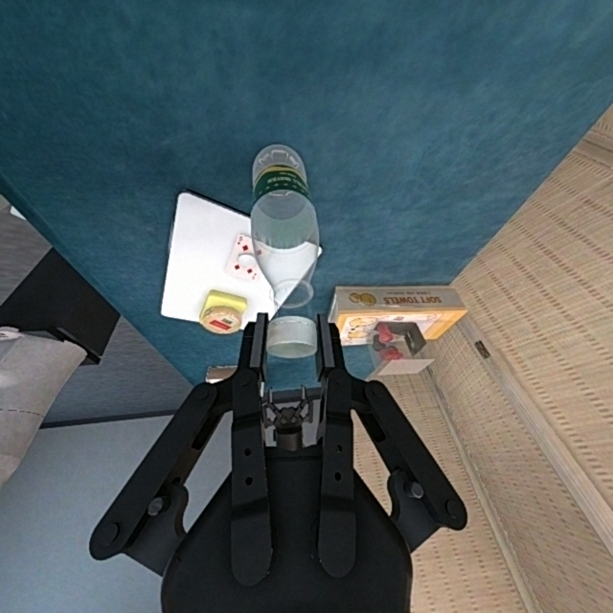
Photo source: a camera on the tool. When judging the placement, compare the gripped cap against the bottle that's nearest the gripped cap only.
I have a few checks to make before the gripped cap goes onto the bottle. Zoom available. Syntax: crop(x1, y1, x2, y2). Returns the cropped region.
crop(240, 260, 340, 360)
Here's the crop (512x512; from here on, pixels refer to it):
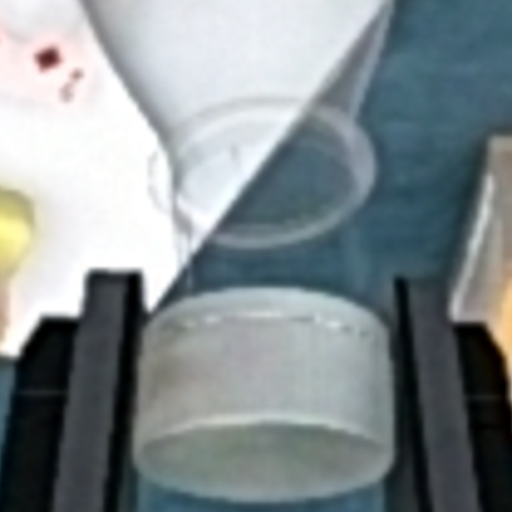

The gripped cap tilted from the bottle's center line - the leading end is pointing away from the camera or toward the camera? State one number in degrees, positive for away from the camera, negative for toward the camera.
-8

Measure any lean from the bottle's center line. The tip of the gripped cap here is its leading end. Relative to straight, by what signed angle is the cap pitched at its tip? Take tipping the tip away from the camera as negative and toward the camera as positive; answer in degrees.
+8°

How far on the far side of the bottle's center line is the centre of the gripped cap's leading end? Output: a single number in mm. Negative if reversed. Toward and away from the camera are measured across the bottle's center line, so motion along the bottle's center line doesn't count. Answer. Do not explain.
+2.1

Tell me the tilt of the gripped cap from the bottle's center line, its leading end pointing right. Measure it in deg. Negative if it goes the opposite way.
+6

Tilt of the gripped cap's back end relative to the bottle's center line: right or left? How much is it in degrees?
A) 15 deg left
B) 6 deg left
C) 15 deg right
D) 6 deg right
B

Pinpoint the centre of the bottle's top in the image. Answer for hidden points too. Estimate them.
(273, 281)

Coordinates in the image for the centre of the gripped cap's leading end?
(266, 340)

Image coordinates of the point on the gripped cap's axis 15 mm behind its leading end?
(264, 454)

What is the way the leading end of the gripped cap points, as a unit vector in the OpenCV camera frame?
[-0.02, -0.87, 0.48]

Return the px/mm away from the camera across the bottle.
4.4

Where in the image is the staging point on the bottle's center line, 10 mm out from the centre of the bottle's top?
(280, 347)

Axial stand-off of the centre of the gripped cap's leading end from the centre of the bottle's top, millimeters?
7.4 mm

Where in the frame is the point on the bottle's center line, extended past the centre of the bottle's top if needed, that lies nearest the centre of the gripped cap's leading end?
(278, 329)

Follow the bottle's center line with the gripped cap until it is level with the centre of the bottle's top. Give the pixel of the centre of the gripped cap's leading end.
(261, 291)

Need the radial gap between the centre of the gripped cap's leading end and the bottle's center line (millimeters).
2.7 mm
